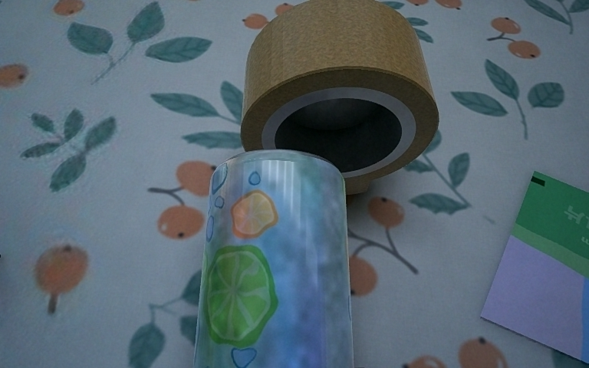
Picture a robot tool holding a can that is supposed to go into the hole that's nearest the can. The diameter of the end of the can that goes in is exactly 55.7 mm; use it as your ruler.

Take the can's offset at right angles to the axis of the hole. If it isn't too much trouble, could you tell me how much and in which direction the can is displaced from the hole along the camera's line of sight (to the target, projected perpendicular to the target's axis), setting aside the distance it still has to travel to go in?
3 mm toward the camera
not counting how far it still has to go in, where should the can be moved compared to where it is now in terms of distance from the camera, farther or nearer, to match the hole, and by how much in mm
farther, 3 mm
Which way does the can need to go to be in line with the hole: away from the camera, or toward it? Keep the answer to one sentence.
It needs to go away from the camera.
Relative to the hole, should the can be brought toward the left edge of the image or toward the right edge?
It should be brought toward the right edge.
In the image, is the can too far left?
Yes
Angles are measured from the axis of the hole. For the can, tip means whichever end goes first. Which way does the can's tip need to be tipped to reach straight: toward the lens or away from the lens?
Away from the lens, by 9°.
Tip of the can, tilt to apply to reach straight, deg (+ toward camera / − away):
-9°
